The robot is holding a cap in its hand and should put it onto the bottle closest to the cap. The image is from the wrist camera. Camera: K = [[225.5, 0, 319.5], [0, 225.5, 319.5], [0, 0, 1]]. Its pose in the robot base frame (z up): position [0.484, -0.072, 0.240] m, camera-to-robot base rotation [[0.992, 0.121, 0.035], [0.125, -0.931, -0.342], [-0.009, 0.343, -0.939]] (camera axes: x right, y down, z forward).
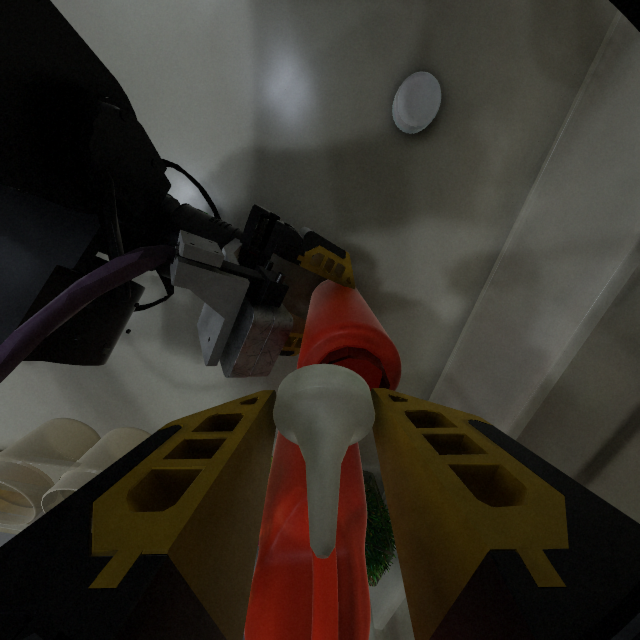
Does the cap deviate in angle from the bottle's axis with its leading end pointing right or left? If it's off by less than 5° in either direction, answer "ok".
ok
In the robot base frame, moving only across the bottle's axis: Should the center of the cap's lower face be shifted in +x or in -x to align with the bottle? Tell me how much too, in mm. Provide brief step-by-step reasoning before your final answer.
Move right ≈ 12.8 mm, along [0.97, 0.24, 0.00]
Move away from the camera ≈ 1.3 mm, along [0.24, -0.97, 0.00]
x: 12.8 × 0.97 + 1.3 × 0.24 = 12.7 mm
Answer: +x, 12.7 mm
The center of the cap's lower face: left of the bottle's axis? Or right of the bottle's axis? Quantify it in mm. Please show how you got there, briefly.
Leading end at (323, 396), bottle at (351, 388)
Gap along the axis ≈ 5.3 mm
Pushed straight on, it lands at (323, 389)
Its miss has a component of 28.0 px left
Scale that way ≈ 2.18 px/mm
Offset = 28.0 / 2.18 = 12.8 mm
Answer: left, 12.8 mm
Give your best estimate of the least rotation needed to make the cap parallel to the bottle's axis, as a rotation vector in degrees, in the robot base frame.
[-11, -1, 0]
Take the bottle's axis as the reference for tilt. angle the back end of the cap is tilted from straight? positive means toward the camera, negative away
-11°
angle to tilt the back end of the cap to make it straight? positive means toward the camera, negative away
+11°
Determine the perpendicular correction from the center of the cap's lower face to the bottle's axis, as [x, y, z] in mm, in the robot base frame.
[12.8, 1.8, 0.0]
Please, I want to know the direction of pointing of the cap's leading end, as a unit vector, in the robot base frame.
[-0.01, 0.19, -0.98]
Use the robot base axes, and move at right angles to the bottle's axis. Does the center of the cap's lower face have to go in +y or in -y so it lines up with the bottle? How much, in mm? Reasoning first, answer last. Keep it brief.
Move right ≈ 12.8 mm, along [0.97, 0.24, 0.00]
Move away from the camera ≈ 1.3 mm, along [0.24, -0.97, 0.00]
y: 12.8 × 0.24 + 1.3 × -0.97 = 1.8 mm
Answer: +y, 1.8 mm
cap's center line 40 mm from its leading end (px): (322, 509)
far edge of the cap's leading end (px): (328, 425)
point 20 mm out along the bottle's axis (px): (358, 422)
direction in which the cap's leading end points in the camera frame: [0.02, -0.51, 0.86]
